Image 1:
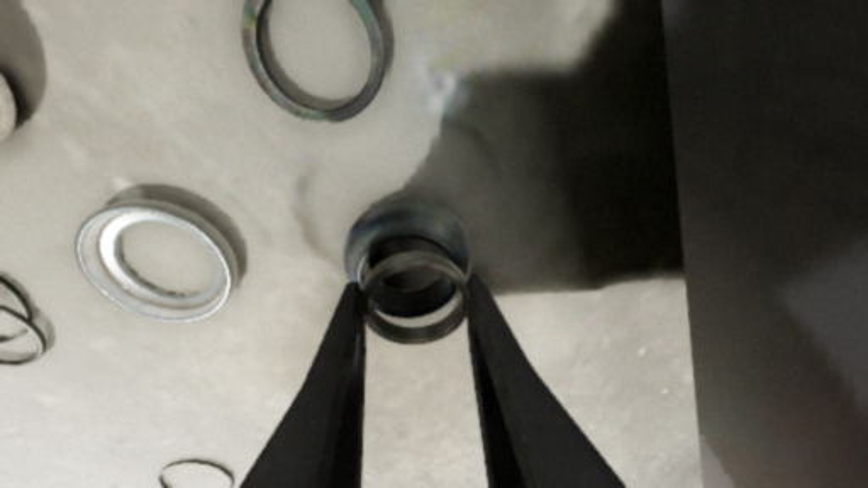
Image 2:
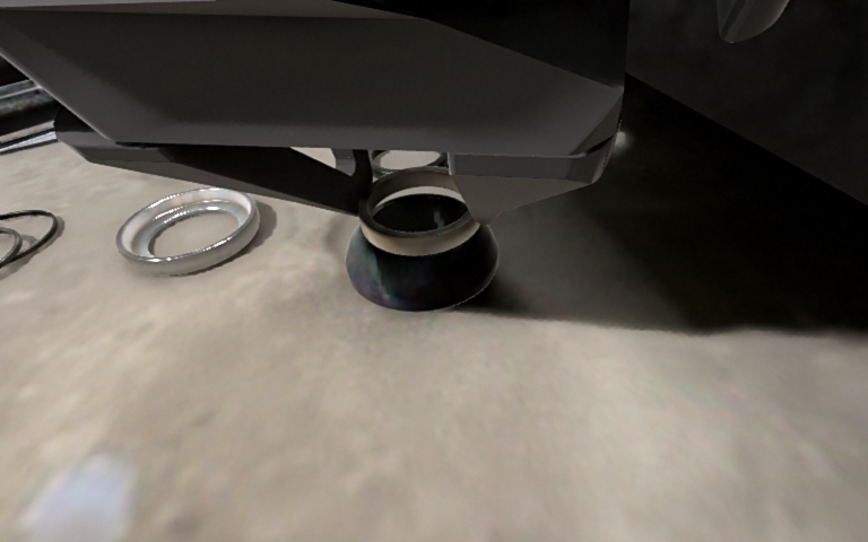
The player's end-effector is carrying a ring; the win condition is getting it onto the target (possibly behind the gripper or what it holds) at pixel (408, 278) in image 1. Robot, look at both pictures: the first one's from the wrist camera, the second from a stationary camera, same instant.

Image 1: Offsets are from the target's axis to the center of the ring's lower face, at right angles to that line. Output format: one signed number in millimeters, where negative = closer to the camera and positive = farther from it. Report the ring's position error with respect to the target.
3.6
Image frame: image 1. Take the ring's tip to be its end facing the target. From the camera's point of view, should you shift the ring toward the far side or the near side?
The near side
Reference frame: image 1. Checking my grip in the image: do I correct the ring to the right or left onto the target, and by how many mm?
Left, 2.0 mm
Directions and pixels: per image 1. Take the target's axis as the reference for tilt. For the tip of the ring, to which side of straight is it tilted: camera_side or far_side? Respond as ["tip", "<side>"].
["tip", "camera_side"]
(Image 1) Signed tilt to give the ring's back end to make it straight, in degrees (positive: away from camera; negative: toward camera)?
-4.0°
